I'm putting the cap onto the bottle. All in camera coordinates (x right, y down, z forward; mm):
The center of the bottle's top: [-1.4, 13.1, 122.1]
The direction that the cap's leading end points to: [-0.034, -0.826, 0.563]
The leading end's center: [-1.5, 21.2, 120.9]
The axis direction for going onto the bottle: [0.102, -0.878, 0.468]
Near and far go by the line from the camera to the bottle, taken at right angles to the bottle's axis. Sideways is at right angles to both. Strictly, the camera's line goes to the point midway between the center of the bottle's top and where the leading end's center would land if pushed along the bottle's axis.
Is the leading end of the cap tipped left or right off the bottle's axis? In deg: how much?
7° left
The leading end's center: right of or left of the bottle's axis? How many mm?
1 mm right
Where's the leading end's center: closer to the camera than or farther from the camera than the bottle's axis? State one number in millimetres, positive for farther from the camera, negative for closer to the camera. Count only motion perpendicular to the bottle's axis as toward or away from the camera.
3
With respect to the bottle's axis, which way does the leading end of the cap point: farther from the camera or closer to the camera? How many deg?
7° farther
